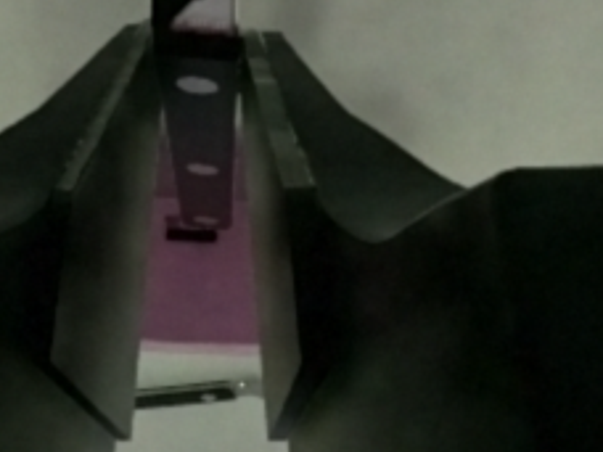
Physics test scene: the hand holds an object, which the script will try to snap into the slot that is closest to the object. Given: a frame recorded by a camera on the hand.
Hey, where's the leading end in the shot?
(207, 220)
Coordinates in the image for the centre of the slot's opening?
(190, 228)
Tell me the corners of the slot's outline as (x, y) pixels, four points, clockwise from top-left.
(163, 214), (218, 216), (217, 242), (161, 240)
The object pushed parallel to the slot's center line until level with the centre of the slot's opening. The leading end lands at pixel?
(207, 228)
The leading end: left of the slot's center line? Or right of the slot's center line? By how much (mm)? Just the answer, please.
right, 5 mm
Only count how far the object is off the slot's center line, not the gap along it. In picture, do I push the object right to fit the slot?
No
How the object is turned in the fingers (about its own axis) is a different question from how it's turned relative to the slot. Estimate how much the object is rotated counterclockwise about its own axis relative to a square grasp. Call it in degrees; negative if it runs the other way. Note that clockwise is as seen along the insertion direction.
-7
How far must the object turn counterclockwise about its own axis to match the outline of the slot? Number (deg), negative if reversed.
4
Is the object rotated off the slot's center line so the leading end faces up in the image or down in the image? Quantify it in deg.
0°
